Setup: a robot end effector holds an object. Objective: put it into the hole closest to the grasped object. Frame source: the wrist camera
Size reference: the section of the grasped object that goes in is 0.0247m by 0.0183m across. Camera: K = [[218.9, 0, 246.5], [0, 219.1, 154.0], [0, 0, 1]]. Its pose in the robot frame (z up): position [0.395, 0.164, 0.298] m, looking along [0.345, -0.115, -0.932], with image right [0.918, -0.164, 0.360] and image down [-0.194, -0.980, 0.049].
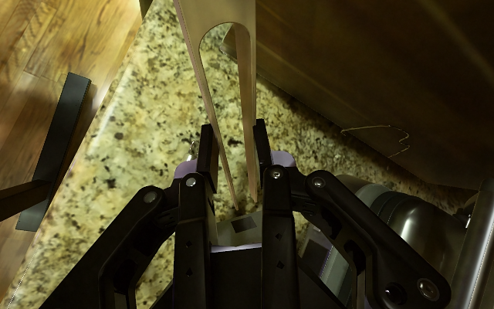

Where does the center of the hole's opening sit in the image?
(243, 224)
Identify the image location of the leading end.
(244, 200)
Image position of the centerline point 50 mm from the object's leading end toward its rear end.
(241, 182)
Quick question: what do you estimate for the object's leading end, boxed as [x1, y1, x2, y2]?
[231, 190, 257, 211]
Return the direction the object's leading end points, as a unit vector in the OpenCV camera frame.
[0.04, 0.52, 0.85]
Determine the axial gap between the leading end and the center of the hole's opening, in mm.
35.6 mm
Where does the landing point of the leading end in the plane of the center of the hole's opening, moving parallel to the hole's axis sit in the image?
(245, 224)
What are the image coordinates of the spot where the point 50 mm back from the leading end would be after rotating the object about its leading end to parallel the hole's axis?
(242, 160)
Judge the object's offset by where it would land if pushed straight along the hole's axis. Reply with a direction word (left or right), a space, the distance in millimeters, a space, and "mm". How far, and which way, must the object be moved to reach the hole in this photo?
left 2.0 mm
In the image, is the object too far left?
No
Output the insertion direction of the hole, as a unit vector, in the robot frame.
[0.00, -0.94, -0.35]
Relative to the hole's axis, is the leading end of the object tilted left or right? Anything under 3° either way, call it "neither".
neither
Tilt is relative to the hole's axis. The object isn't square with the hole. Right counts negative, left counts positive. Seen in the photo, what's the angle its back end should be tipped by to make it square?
-2°
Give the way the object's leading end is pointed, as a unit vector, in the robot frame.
[0.23, -0.61, -0.76]
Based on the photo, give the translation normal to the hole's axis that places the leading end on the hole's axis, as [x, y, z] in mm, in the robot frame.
[-1.6, 0.5, -1.2]
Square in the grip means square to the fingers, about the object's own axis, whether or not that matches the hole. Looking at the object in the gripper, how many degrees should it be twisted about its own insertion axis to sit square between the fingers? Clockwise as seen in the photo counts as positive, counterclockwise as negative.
18°
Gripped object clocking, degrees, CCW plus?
+18°
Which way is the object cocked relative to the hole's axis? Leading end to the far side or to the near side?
Far side
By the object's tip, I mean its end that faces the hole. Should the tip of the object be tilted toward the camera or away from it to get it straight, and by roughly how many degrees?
Toward the camera, 33°
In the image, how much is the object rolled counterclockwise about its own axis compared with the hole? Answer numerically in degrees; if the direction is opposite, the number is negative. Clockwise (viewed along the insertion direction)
1
